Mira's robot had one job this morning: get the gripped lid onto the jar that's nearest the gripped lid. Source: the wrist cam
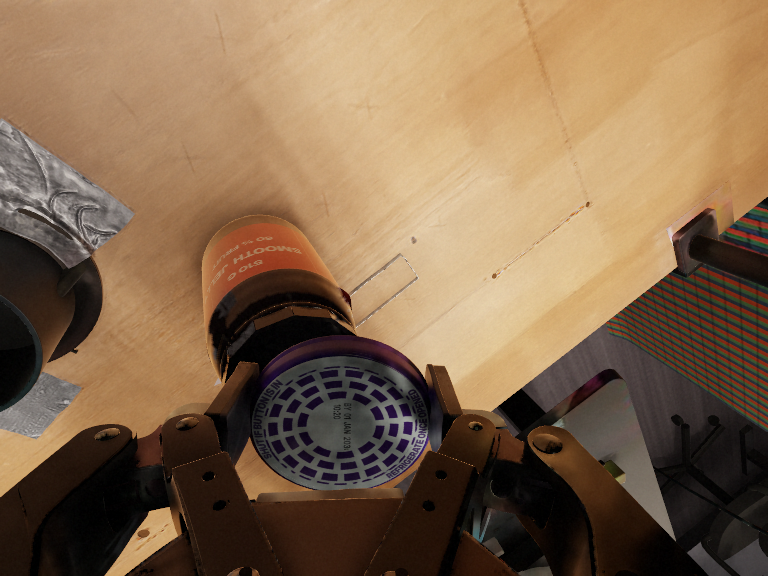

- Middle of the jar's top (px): [298, 377]
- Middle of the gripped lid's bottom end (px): [342, 411]
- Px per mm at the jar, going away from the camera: 1.9
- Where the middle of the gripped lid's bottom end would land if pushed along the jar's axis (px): [322, 365]

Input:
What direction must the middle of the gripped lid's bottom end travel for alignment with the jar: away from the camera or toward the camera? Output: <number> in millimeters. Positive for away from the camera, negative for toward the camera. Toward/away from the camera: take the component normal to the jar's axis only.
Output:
0.7

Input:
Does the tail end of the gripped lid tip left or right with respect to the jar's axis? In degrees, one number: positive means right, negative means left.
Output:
-17.2

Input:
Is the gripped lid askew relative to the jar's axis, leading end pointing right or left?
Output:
Right

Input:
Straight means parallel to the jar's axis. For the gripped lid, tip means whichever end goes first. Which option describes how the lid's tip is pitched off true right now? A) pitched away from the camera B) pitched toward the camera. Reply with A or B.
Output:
A

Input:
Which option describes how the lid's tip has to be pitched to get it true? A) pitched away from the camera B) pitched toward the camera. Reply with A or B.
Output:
B
